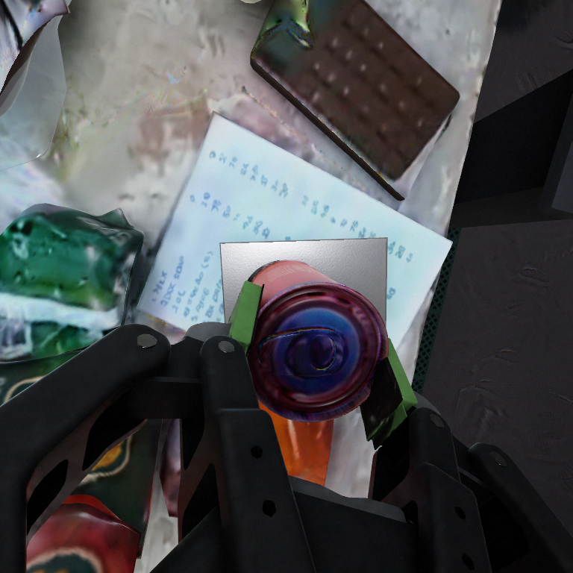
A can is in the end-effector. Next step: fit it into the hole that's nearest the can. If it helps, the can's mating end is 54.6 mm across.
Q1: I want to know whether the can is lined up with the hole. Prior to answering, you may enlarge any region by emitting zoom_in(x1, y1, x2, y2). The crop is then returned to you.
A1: zoom_in(200, 230, 350, 380)
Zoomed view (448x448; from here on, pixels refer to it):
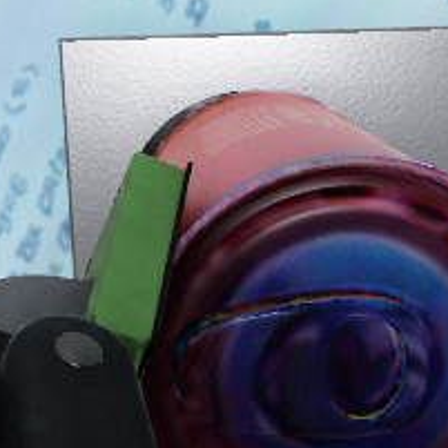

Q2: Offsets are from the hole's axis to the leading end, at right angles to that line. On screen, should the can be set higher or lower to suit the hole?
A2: lower

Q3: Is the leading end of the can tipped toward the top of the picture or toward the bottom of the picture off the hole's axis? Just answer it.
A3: up

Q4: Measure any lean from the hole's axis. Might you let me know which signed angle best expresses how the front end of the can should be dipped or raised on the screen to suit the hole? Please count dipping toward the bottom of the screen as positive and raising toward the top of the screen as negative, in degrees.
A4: +2°
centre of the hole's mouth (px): (250,216)
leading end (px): (265,215)
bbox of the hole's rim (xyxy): [122, 90, 374, 337]
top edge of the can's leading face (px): (266,87)
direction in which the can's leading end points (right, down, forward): [-0.12, -0.17, 0.98]
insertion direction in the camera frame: [-0.10, -0.14, 0.98]
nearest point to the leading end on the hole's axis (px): (252,221)
